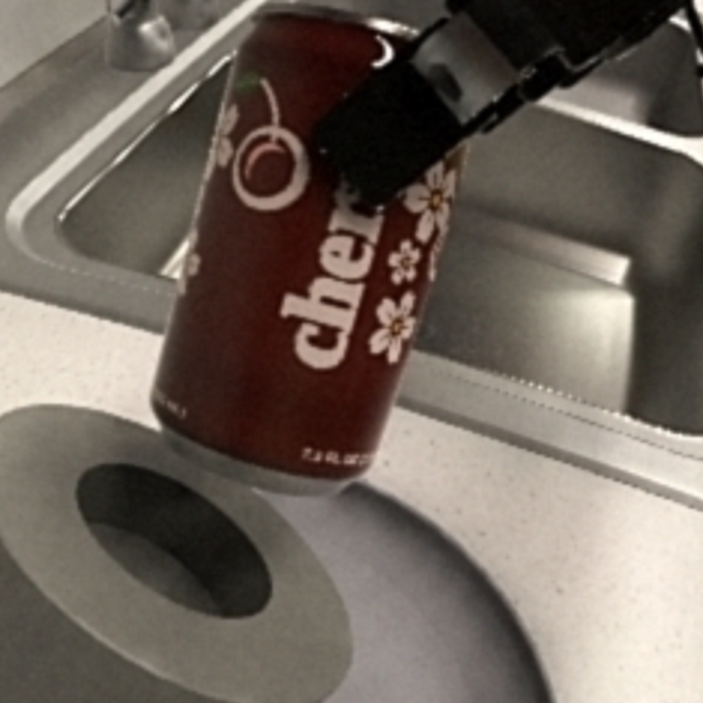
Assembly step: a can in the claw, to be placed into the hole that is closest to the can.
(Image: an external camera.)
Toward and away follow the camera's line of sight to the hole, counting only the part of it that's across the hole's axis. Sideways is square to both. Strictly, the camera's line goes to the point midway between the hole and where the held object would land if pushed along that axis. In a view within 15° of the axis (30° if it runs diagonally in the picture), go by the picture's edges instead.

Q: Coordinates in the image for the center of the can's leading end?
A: [252, 460]
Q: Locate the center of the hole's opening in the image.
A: [177, 535]
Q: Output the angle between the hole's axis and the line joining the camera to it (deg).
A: 62 degrees
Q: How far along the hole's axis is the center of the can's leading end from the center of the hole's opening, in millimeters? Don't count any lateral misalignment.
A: 30.0 mm
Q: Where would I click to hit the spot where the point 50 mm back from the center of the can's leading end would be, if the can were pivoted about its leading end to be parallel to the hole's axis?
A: [366, 292]
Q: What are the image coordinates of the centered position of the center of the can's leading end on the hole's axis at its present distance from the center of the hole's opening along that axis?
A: [238, 447]
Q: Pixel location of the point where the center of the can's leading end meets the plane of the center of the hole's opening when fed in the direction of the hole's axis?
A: [190, 549]
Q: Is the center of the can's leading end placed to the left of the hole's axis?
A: No
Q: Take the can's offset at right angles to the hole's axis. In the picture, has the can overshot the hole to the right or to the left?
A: It has overshot to the right.
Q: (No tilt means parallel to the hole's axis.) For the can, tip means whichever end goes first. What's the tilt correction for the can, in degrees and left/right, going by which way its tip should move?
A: 17° left
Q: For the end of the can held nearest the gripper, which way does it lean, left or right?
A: left
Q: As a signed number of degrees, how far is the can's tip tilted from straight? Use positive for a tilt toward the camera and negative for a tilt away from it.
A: +5°
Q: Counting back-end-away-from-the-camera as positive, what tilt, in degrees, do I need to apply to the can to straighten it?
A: -5 degrees
